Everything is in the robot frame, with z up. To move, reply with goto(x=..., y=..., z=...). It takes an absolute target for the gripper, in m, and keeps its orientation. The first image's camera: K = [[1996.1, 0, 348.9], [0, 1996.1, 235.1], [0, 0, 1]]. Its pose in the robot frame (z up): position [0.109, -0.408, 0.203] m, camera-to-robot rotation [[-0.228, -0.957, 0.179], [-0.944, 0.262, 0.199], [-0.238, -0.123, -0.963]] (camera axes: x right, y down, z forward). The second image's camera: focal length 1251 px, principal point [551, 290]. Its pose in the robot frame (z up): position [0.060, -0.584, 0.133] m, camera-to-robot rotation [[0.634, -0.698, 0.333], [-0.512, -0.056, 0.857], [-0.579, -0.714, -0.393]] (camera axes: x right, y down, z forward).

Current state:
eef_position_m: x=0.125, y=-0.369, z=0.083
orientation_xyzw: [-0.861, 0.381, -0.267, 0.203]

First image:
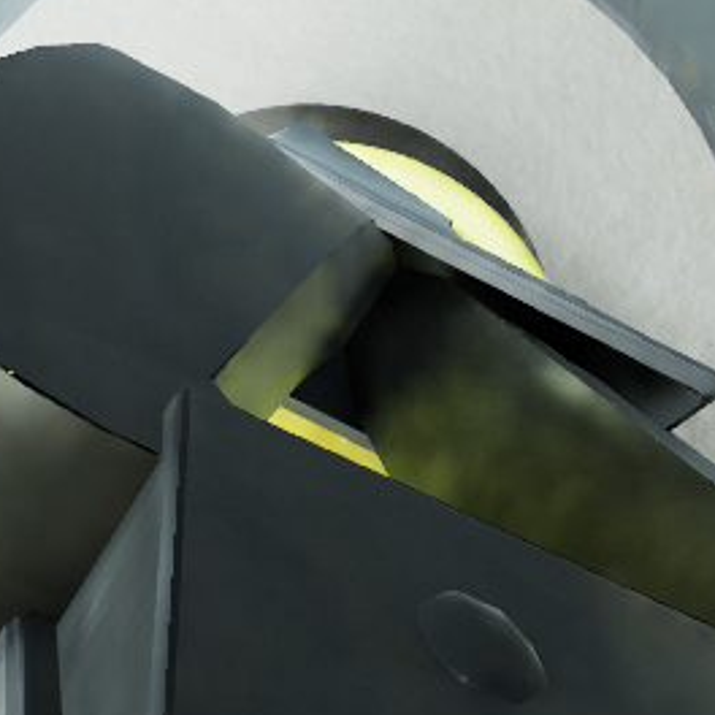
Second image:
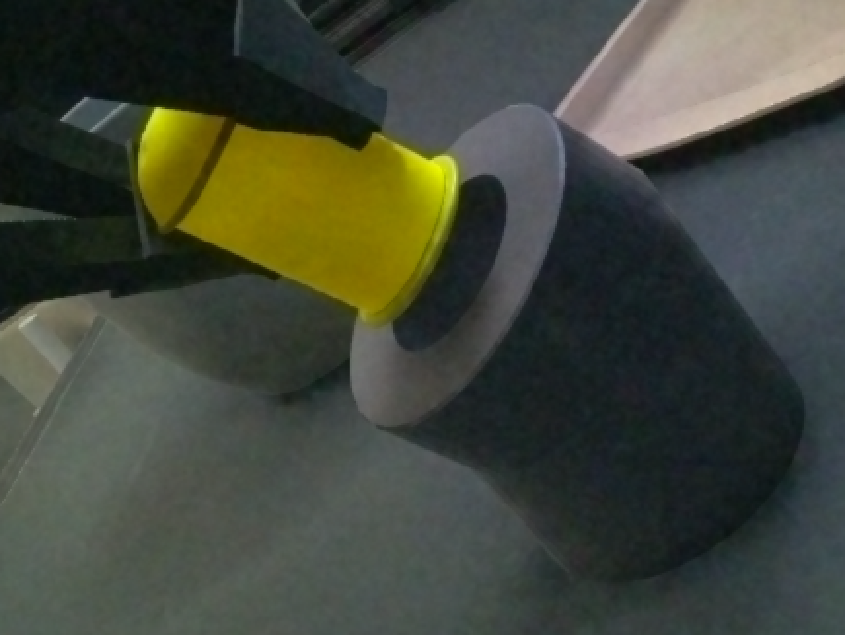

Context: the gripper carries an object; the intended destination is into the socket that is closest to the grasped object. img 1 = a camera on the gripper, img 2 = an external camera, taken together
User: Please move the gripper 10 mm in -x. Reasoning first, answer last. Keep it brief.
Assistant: Now at x=0.125, y=-0.369, z=0.083
Move by x=-0.010, y=0.000, z=0.000
x: 0.125 - 0.010 = 0.115
y: -0.369 + 0.000 = -0.369
z: 0.083 + 0.000 = 0.083
Final answer: goto(x=0.115, y=-0.369, z=0.083)
